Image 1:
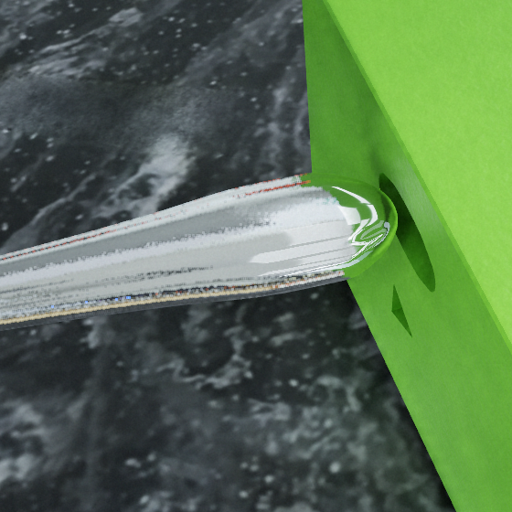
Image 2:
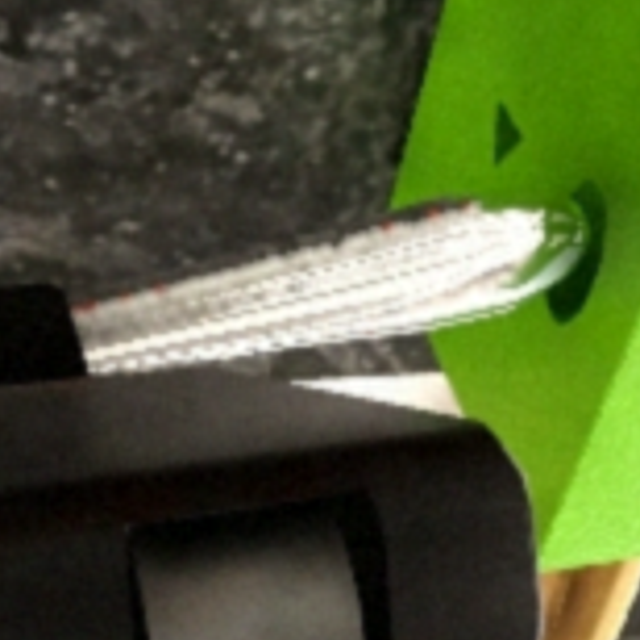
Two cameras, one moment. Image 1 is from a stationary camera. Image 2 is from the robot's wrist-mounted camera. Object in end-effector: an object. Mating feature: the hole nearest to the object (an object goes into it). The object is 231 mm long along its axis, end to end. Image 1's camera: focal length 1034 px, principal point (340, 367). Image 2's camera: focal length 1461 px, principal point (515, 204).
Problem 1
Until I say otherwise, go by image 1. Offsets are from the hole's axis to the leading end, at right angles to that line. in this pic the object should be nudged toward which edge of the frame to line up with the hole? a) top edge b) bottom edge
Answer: b
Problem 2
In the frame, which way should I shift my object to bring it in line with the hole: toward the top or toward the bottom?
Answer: bottom
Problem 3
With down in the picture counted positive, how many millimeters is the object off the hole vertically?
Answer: -4.1 mm
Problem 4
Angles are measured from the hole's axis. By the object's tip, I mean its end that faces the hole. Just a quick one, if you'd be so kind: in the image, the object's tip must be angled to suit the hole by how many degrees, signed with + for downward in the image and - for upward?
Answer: -6°
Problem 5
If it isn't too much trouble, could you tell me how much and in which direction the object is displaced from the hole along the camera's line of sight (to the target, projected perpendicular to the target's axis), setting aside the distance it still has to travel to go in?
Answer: 1.5 mm away from the camera
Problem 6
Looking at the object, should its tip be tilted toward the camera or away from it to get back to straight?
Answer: toward
